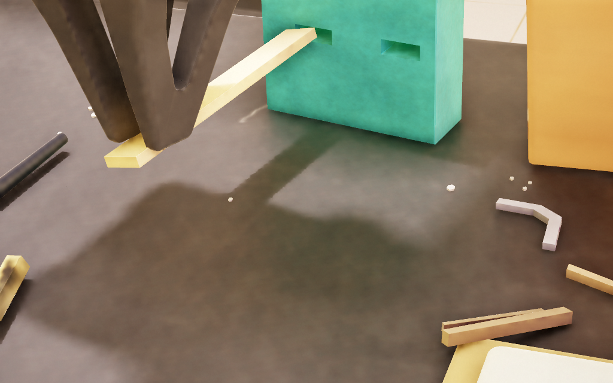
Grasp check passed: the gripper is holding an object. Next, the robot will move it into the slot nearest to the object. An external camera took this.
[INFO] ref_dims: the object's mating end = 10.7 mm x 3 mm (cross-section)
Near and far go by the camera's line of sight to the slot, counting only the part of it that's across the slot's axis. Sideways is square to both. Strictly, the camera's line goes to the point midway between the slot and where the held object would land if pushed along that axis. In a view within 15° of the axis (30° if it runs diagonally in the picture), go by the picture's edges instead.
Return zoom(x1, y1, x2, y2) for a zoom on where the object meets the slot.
zoom(240, 0, 360, 120)
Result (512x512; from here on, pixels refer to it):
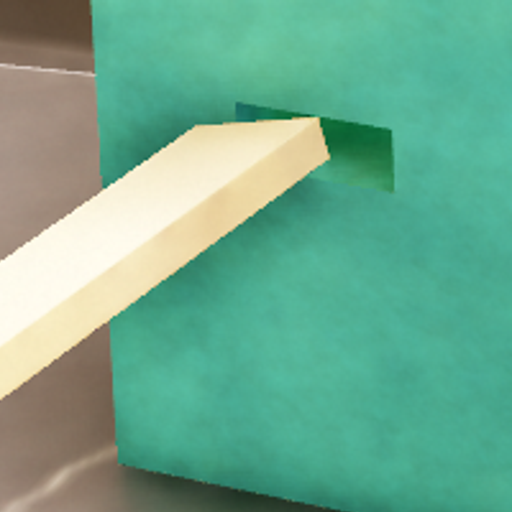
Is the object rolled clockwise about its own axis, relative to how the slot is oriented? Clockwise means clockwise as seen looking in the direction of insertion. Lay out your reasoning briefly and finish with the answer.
Across its leading end, its midline runs from (259, 119) to (270, 160)
Matched to the slot, that would run from (263, 120) to (265, 160)
So it's rolled about 14° counterclockwise
=> no
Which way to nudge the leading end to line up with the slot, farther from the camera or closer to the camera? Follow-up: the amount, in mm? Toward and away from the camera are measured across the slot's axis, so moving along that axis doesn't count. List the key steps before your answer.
Leading end at (264, 140), slot at (314, 147)
Gap along the axis ≈ 2.4 mm
Pushed straight in, it lands at (282, 128)
Its miss has a component of 16.0 px farther from the camera
Scale that way ≈ 11.65 px/mm
Offset = 16.0 / 11.65 = 1.4 mm
=> closer, 1.4 mm
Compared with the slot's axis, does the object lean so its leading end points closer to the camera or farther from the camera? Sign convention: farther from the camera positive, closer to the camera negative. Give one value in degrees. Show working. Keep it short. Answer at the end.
If it were straight, the object would be seen about 37° from end-on
It's seen about 38° from end-on
Its tail end leans 38 - 37 = 1° farther from the camera, so its leading end points closer to the camera
=> -1
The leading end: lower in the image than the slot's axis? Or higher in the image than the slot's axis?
higher
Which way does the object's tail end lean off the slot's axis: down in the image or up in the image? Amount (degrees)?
0°
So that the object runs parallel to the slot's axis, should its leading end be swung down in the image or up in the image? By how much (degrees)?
0°
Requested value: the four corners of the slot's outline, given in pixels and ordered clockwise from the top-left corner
(235, 101), (392, 129), (394, 193), (238, 165)
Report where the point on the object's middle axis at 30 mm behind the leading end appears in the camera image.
(29, 306)
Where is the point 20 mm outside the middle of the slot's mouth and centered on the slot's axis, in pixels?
(166, 250)
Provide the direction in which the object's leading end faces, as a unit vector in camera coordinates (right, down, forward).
[0.50, -0.45, 0.74]
